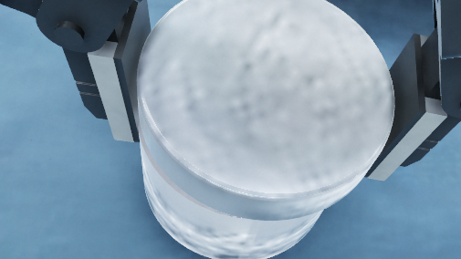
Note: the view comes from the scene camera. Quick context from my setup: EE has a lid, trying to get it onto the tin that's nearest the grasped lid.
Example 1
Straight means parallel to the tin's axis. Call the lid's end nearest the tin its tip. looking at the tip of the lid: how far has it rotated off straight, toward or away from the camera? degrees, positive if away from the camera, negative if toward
+3°
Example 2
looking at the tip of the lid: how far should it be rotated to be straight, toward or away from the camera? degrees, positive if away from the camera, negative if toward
-3°
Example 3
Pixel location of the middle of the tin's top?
(252, 116)
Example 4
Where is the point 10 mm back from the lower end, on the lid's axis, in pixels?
(270, 83)
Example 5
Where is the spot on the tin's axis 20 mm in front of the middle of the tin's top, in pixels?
(264, 67)
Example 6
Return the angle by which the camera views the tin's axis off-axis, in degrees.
35°
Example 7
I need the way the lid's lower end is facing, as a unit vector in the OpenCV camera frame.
[-0.18, 0.43, 0.88]
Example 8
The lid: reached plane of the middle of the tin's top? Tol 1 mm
No
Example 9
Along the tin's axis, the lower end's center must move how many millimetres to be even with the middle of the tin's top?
5.8 mm
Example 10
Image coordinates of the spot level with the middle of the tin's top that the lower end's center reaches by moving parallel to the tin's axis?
(260, 118)
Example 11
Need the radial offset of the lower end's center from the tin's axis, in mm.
2.3 mm
